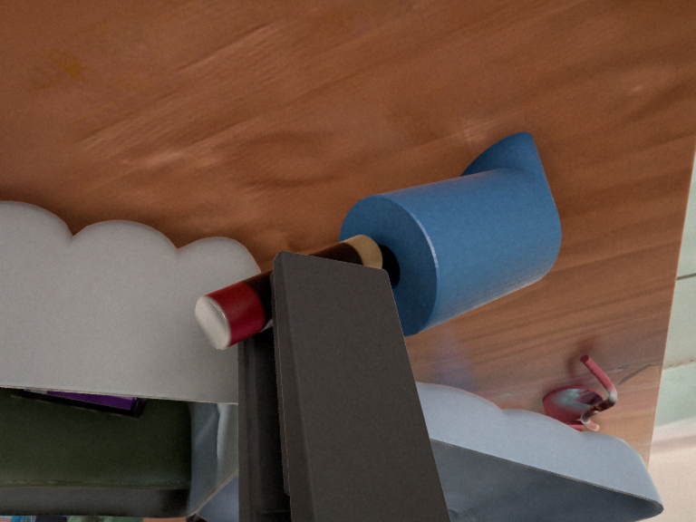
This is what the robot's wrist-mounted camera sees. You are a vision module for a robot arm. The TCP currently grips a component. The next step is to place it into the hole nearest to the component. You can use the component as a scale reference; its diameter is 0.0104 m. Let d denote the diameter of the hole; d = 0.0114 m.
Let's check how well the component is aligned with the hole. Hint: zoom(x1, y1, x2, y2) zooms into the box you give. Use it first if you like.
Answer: zoom(320, 150, 480, 310)
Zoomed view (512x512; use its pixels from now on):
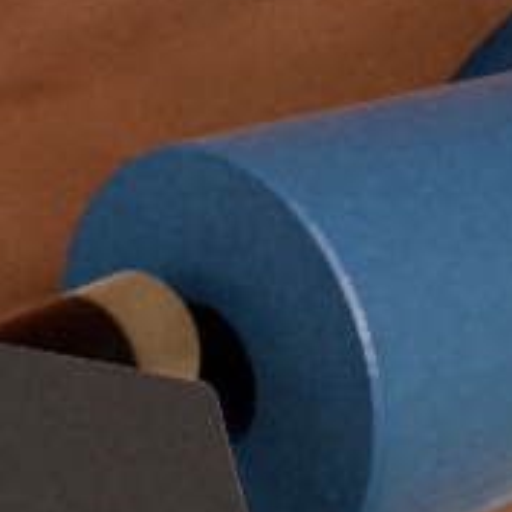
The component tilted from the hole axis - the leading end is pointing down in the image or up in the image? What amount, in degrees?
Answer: 5.2 degrees up
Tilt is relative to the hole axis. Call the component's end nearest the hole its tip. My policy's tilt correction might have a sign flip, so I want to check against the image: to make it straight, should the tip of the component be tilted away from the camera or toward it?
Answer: The tip should be tilted toward the camera.
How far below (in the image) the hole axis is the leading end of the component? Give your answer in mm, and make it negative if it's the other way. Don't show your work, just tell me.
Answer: -4
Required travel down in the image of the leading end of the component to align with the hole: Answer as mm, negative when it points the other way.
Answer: +4
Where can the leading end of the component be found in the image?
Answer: (161, 333)
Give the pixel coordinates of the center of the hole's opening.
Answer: (202, 376)
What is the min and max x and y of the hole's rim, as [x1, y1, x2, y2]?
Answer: [151, 301, 256, 451]
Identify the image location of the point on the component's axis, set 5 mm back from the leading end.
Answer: (115, 353)
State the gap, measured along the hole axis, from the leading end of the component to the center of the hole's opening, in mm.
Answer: 3
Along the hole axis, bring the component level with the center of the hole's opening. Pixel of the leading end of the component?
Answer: (191, 324)
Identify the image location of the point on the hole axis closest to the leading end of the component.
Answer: (171, 386)
